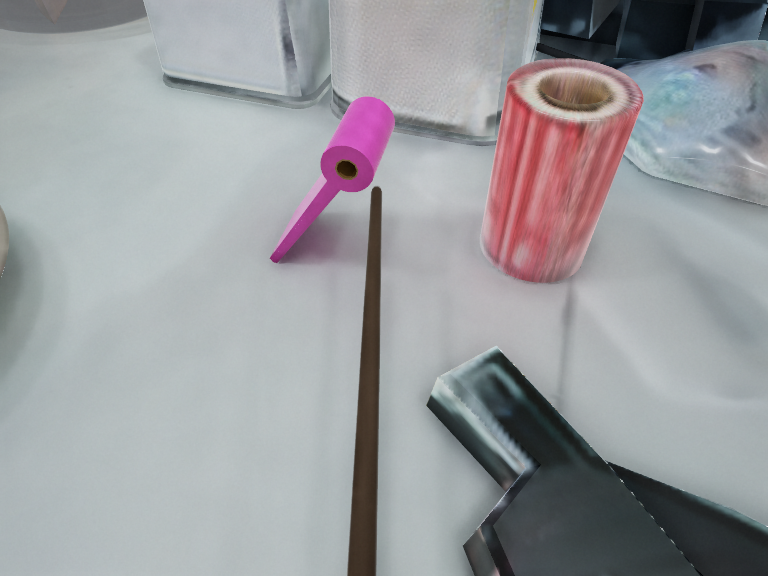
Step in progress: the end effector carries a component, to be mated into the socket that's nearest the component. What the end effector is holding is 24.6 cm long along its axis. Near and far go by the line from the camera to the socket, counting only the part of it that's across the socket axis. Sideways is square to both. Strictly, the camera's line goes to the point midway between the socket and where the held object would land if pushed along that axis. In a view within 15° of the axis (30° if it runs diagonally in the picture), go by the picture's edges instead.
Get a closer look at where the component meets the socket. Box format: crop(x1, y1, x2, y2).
crop(310, 150, 440, 280)
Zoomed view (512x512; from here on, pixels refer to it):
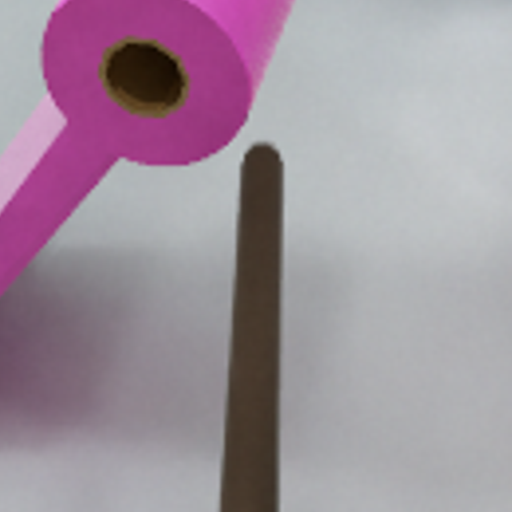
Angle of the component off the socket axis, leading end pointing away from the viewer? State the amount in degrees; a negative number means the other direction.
-2
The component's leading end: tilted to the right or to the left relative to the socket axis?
Left
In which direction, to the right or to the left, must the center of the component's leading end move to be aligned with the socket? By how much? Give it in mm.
13.2 mm left
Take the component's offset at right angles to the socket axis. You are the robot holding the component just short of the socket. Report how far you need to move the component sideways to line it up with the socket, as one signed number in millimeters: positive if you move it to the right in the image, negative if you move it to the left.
-13.2 mm
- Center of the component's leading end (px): (262, 152)
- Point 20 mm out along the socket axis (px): (84, 202)
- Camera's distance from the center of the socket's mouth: 21.2 cm
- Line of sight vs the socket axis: 38°
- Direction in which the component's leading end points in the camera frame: [0.02, -0.80, 0.60]
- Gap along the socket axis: 8.2 mm
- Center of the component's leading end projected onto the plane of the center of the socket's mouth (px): (282, 102)
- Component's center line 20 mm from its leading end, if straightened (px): (209, 286)
